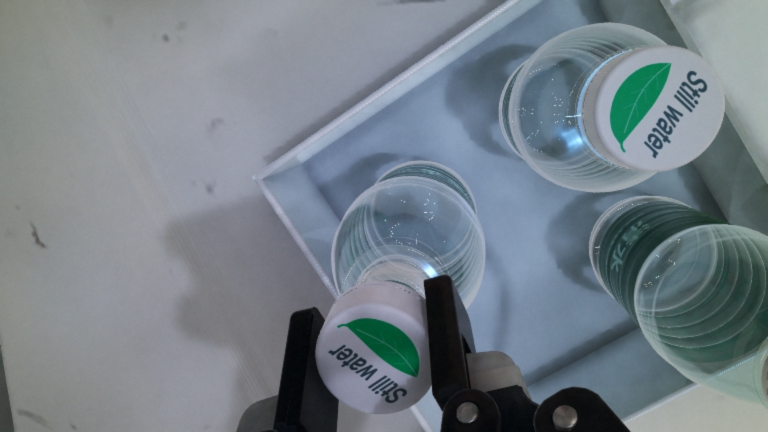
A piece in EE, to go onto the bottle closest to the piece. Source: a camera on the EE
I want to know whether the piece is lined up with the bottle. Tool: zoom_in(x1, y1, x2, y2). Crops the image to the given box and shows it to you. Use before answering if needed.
zoom_in(270, 240, 460, 430)
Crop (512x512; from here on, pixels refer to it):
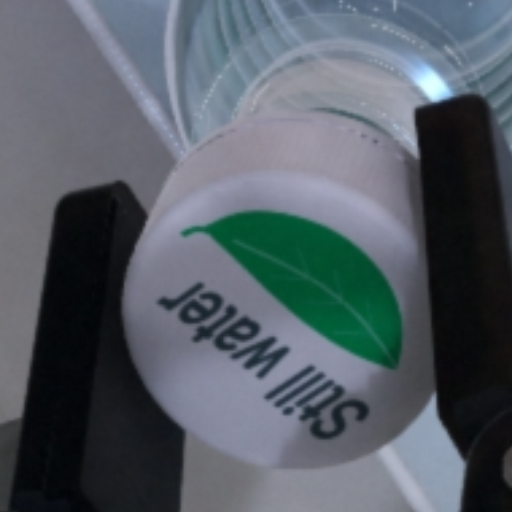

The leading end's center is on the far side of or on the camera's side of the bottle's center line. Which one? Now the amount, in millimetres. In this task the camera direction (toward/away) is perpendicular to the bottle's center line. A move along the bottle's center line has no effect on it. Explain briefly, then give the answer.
Leading end at (305, 255), bottle at (323, 207)
Gap along the axis ≈ 4.4 mm
Pushed straight on, it lands at (309, 240)
Its miss has a component of 34.7 px away from the camera
Scale that way ≈ 8.87 px/mm
Offset = 34.7 / 8.87 = 3.9 mm
=> far side, 3.9 mm

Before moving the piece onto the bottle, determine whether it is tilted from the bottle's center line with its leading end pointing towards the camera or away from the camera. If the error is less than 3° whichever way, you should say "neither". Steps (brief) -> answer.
Leading end at (305, 255)
10 mm back along its center line: (290, 301)
If it were straight, that would be at (293, 293)
The difference has a component of 8.5 px away from the camera
At about 9.55 px/mm, that's 8.5 / 9.55 = 0.9 mm
Its rear end leans asin(0.9 / 10) = 5° that way, so its leading end points towards the camera
=> towards

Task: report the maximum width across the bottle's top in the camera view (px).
240 px

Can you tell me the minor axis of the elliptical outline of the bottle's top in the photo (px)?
225 px

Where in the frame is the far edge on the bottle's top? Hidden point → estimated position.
(290, 315)

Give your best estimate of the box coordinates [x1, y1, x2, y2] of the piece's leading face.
[151, 107, 463, 395]

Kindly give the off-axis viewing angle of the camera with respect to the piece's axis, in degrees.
28°

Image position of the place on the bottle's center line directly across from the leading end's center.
(318, 222)
